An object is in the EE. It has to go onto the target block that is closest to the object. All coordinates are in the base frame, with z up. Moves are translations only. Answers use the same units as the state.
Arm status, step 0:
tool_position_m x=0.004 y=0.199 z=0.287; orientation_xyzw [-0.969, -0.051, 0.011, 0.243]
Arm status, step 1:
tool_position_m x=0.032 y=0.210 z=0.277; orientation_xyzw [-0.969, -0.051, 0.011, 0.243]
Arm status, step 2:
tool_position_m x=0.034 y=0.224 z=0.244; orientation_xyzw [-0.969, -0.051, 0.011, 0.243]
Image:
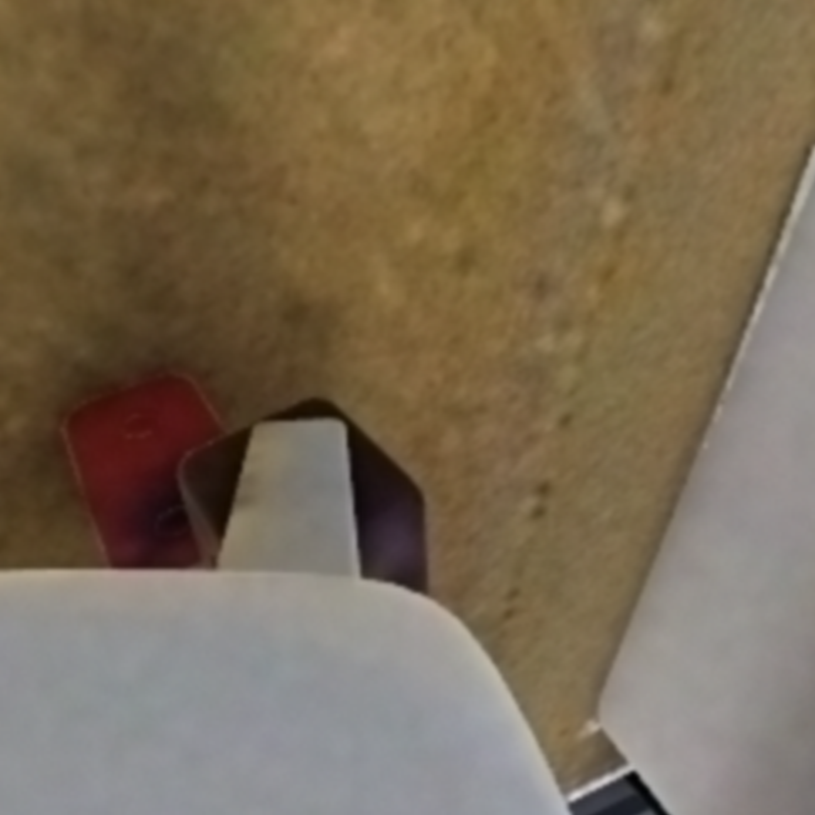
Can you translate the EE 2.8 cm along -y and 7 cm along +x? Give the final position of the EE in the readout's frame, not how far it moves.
x=0.104 y=0.196 z=0.244
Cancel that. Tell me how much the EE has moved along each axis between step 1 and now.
x=0.002 y=0.014 z=-0.033
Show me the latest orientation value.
[-0.969, -0.051, 0.011, 0.243]
